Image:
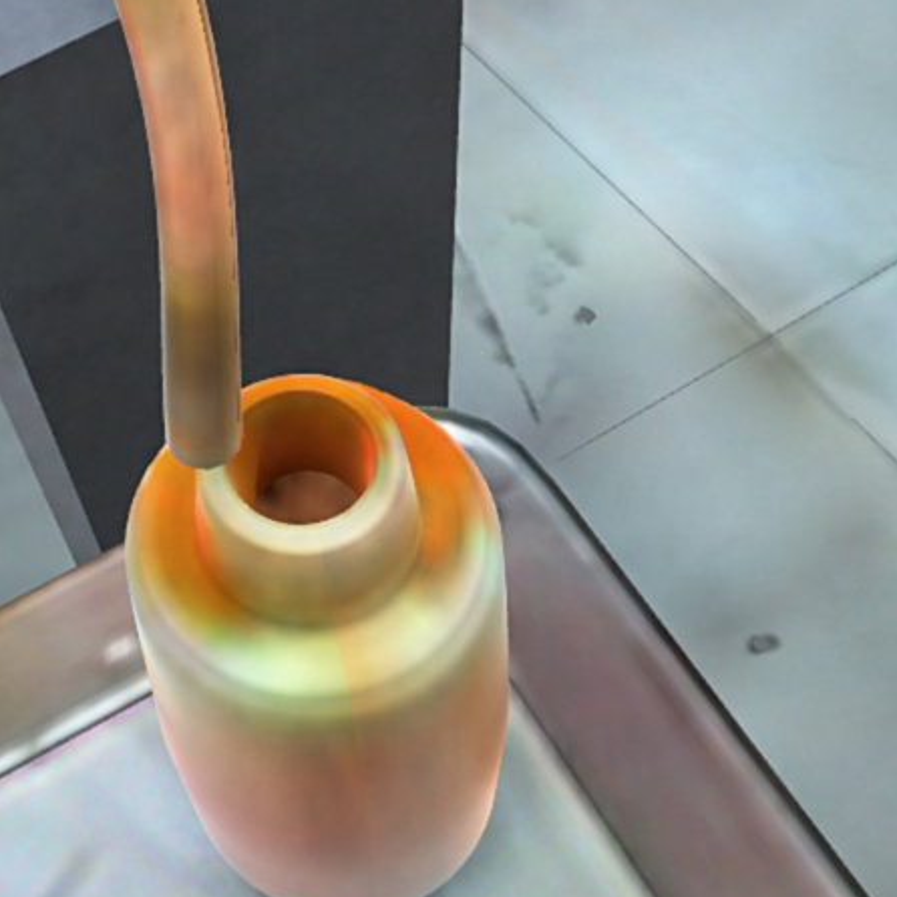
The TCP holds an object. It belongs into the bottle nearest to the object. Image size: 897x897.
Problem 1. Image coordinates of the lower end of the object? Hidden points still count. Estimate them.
x=205, y=442

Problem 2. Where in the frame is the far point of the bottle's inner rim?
x=286, y=393

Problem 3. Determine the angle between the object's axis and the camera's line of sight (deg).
33°

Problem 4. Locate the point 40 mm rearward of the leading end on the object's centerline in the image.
x=139, y=133

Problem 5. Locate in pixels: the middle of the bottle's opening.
x=299, y=457

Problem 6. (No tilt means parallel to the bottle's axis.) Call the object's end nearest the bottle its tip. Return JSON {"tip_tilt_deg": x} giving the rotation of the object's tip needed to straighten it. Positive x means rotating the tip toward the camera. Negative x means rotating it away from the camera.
{"tip_tilt_deg": -5}

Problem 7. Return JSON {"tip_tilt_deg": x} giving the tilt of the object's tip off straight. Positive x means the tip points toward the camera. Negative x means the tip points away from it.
{"tip_tilt_deg": 5}

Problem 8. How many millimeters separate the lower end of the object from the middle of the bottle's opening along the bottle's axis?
13.3 mm

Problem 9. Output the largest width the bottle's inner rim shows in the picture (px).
148 px

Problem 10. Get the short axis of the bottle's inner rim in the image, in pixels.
130 px

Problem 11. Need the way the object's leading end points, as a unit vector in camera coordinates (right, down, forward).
[0.12, 0.64, 0.76]

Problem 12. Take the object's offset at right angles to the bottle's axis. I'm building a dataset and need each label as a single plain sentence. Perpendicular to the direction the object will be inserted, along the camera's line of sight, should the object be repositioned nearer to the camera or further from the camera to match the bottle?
It should be repositioned further from the camera.

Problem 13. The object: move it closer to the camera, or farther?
Farther

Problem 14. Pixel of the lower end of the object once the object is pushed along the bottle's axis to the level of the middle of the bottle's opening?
x=221, y=506

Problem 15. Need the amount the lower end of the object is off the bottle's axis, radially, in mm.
9.2 mm
